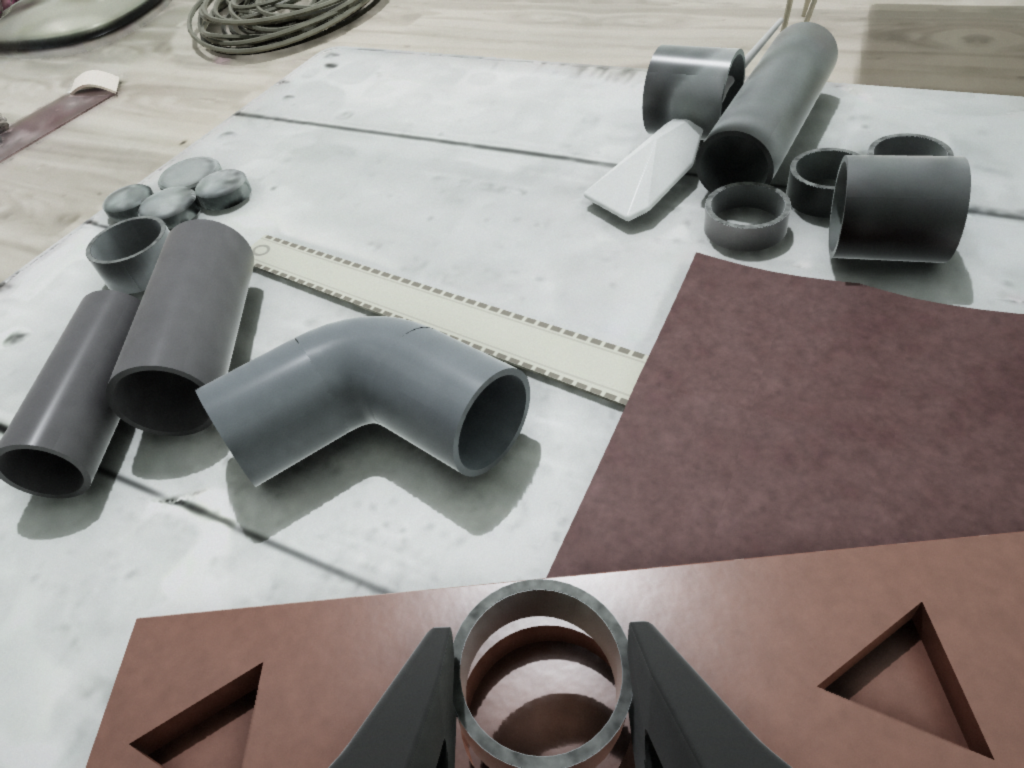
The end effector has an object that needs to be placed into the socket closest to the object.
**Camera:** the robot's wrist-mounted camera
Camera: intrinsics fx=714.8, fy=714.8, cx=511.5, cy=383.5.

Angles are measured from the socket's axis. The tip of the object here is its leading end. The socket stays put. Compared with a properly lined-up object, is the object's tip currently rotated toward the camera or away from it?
The tip is rotated 5° away from the camera.
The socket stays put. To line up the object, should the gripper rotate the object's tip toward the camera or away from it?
Rotate the tip 5° toward the camera.
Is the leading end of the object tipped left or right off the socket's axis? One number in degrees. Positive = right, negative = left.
-5
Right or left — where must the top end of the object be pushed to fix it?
It must be pushed to the left.
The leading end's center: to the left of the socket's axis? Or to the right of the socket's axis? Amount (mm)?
0.2 mm right
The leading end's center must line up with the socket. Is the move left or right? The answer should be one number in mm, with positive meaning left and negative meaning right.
+0.2
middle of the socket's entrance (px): [545, 709]
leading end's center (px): [540, 689]
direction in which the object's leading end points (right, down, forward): [0.03, 0.63, 0.77]
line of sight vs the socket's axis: 19°
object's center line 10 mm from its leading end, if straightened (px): [533, 664]
